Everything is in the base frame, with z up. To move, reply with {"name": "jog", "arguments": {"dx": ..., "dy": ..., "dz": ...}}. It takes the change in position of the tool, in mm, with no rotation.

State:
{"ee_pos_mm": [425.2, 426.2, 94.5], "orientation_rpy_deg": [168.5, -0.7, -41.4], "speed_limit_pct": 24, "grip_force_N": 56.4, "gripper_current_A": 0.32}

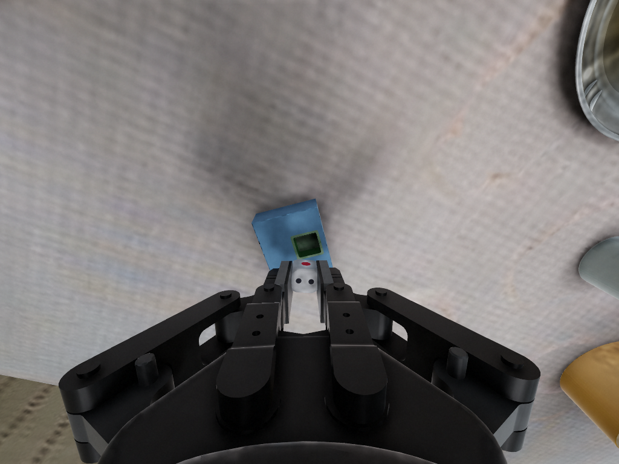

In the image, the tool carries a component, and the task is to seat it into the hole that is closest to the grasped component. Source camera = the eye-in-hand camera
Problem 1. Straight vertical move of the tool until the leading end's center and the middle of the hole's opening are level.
{"name": "jog", "arguments": {"dx": 0.0, "dy": 0.0, "dz": -21.1}}

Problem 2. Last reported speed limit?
24%

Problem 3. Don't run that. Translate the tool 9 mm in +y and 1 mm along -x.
{"name": "jog", "arguments": {"dx": -1.0, "dy": 9.0, "dz": 0.0}}
